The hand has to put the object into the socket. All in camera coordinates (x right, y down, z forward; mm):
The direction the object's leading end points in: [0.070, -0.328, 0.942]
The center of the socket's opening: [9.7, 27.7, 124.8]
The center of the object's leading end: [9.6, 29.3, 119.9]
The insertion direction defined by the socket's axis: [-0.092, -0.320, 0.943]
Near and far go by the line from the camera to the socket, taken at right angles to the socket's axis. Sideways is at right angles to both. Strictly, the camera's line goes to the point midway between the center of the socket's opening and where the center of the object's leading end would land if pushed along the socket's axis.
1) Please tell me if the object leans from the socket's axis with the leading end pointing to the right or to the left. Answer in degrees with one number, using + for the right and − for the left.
9.1
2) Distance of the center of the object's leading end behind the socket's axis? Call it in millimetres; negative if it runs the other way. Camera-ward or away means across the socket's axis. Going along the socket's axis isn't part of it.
-0.2
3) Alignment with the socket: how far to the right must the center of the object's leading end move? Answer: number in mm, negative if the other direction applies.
0.5
